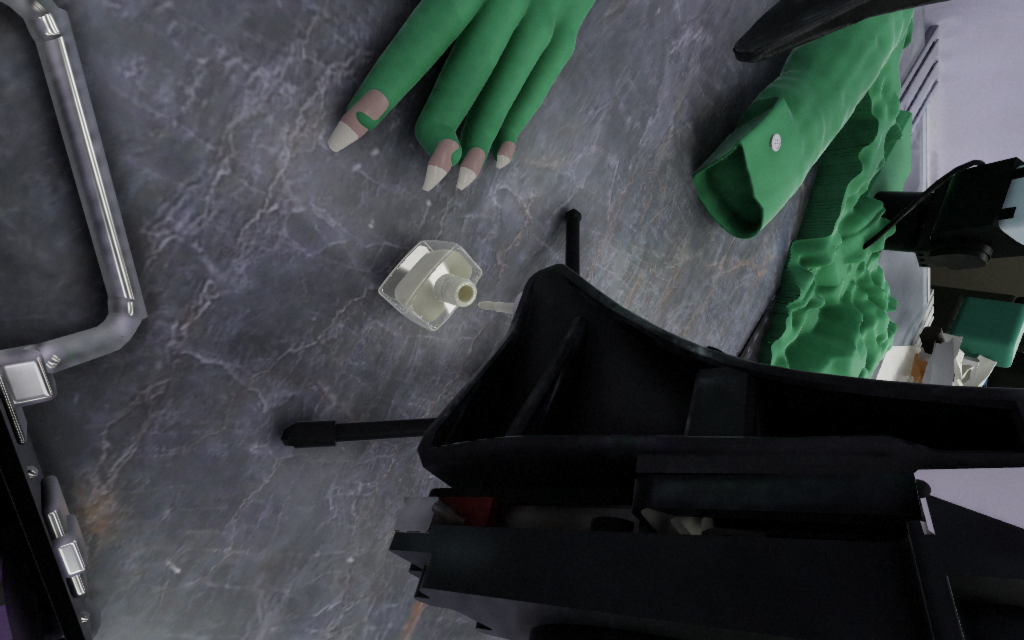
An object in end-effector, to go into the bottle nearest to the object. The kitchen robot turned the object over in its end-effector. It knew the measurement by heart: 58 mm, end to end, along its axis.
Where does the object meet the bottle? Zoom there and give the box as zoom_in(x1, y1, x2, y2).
zoom_in(430, 250, 530, 350)
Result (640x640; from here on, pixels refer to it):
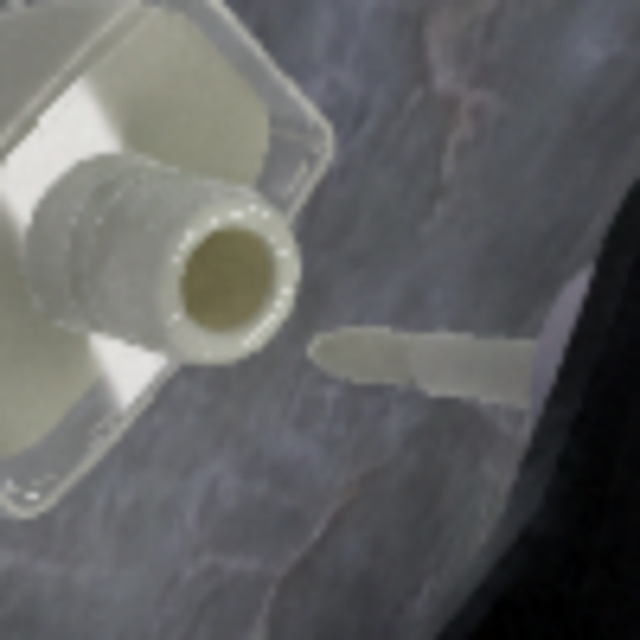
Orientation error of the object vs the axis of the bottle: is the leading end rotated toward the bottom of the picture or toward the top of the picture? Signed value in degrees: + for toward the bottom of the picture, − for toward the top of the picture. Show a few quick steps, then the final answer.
Leading end at x=324, y=349
10 mm back along its center line: x=430, y=362
If it were straight, that would be at x=425, y=380
The difference has a component of 18.8 px toward the top of the picture
At about 16.94 px/mm, that's 18.8 / 16.94 = 1.1 mm
Its tail end leans asin(1.1 / 10) = 6° that way, so its leading end points toward the bottom of the picture
So: 6
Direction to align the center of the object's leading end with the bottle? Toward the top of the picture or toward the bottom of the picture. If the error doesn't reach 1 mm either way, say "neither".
up
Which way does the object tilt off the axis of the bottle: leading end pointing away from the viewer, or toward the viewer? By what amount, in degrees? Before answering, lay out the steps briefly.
Leading end at x=324, y=349
10 mm back along its center line: x=430, y=362
If it were straight, that would be at x=425, y=380
The difference has a component of 0.5 px away from the viewer
At about 12.93 px/mm, that's 0.5 / 12.93 = 0.0 mm
Its tail end leans asin(0.0 / 10) = 0° that way
So: 0°
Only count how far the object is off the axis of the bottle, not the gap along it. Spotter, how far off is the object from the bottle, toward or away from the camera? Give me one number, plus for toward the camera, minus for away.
-2.8 mm
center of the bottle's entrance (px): x=229, y=280
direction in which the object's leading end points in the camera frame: [-0.67, -0.10, 0.73]
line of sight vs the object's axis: 39°
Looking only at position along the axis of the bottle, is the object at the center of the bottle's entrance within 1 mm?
no
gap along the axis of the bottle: 7.4 mm
